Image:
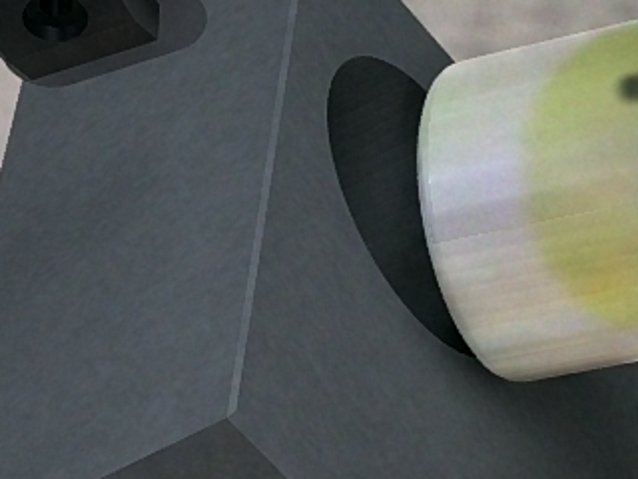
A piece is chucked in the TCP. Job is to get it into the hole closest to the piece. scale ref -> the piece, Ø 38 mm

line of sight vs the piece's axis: 69°
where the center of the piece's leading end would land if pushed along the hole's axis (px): [448, 239]
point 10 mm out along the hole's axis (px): [497, 170]
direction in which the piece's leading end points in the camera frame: [-0.85, 0.17, 0.49]
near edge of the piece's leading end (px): [423, 254]
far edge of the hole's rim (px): [486, 177]

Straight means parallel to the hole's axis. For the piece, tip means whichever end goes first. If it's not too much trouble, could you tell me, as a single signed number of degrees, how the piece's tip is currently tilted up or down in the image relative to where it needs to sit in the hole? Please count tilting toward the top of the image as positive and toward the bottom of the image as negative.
+14°

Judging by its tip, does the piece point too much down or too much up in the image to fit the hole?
up

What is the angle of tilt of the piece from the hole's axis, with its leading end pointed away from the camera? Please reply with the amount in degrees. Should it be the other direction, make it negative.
-2
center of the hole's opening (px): [426, 206]

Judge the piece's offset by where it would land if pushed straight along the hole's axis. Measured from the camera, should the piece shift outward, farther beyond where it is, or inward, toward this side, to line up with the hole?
Inward
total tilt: 14°
